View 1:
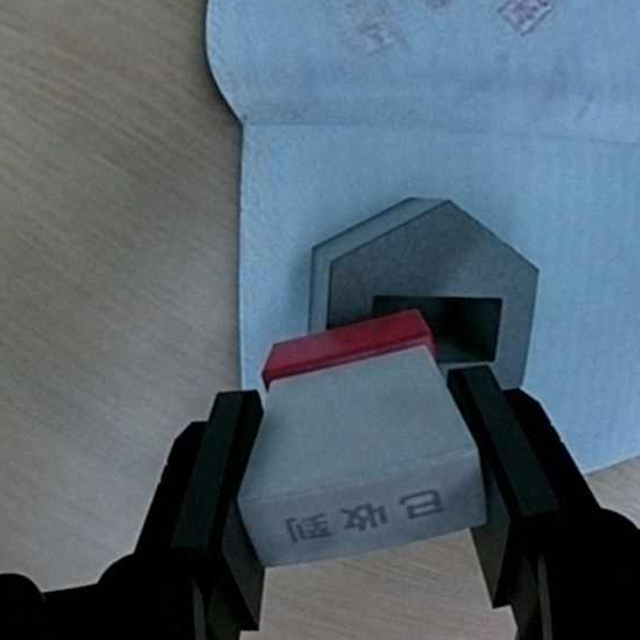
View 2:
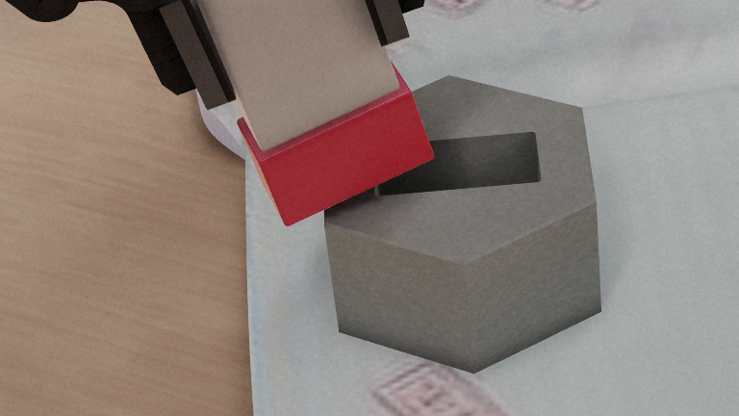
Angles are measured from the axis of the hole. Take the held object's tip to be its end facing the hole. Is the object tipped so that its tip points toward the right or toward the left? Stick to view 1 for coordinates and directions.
Its tip points toward the right.
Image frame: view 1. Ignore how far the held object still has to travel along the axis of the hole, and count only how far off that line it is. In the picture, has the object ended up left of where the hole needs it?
Yes
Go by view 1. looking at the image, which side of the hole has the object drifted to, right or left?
left
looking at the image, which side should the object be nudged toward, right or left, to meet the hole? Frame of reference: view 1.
right
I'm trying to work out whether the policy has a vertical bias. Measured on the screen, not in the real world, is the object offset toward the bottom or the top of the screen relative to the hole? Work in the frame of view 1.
Bottom
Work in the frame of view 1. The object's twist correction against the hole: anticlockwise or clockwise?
The twist correction is clockwise.
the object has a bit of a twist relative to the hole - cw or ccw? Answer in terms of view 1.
ccw
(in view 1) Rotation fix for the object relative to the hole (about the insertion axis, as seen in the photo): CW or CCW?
CW
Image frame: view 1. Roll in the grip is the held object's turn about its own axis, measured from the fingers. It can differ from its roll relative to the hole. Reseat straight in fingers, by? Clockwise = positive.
+8°
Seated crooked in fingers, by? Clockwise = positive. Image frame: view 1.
-8°
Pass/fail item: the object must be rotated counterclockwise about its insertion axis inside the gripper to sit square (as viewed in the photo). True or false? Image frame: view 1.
False
